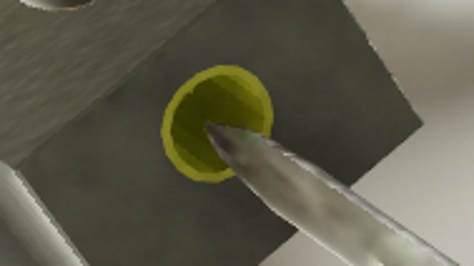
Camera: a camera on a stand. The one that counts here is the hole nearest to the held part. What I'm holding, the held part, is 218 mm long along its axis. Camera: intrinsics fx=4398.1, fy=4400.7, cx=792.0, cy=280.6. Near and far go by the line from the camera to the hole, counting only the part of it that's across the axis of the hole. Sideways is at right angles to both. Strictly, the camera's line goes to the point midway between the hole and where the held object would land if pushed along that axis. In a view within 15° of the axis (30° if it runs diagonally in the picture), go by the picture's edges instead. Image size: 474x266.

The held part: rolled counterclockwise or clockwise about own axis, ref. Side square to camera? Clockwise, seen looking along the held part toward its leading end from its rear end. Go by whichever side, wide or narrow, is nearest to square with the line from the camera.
Clockwise
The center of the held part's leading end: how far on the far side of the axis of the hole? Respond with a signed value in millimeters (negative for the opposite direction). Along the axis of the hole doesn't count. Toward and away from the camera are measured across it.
-2
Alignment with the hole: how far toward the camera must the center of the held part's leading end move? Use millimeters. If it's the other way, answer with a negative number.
-2
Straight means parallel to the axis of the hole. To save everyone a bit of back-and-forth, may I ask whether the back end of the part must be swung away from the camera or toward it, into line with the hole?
Toward
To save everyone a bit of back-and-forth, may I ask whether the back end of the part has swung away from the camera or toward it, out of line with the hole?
Away
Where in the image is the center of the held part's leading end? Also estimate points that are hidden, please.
[205, 125]
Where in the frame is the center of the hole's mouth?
[217, 124]
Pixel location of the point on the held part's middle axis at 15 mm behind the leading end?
[290, 185]
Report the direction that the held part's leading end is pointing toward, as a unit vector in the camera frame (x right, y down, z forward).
[-0.60, -0.38, 0.70]
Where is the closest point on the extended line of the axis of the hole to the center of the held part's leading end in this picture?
[226, 130]
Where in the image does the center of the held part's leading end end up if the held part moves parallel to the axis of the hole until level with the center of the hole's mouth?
[196, 119]
